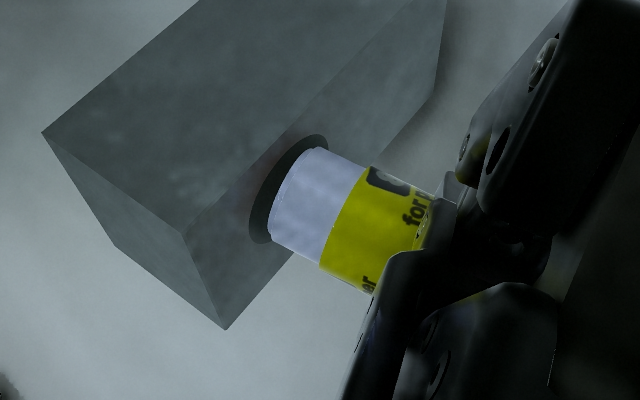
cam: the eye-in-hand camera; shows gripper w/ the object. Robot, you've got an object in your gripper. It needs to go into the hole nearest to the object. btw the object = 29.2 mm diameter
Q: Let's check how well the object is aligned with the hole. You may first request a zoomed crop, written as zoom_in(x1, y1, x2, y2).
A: zoom_in(170, 50, 520, 400)
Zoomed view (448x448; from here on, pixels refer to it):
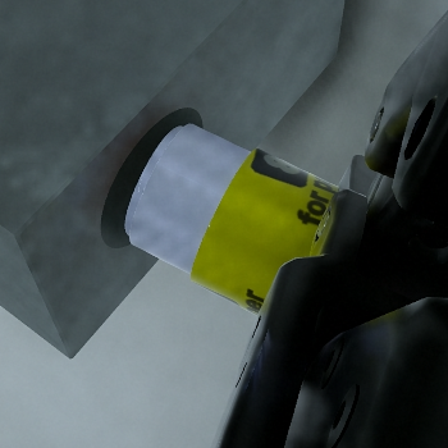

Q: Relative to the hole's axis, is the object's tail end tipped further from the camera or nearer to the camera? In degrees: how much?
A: 10 degrees further

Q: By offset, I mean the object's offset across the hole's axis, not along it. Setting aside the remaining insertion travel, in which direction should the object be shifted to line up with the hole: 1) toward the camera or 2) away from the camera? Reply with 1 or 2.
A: 2

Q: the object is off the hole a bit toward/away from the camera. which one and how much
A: toward, 9.7 mm

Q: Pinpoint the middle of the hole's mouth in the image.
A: [154, 179]

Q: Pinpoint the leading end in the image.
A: [153, 179]

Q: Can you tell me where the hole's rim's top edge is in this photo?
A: [197, 111]

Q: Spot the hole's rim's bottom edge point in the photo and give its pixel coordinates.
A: [110, 247]

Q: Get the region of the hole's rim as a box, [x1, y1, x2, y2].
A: [100, 107, 203, 248]

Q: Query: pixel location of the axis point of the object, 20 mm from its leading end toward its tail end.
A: [243, 224]

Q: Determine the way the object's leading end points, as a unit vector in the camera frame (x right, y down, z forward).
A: [-0.88, -0.44, 0.17]

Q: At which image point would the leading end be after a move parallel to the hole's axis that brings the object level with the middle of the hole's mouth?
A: [137, 169]

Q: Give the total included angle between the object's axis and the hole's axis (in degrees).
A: 12
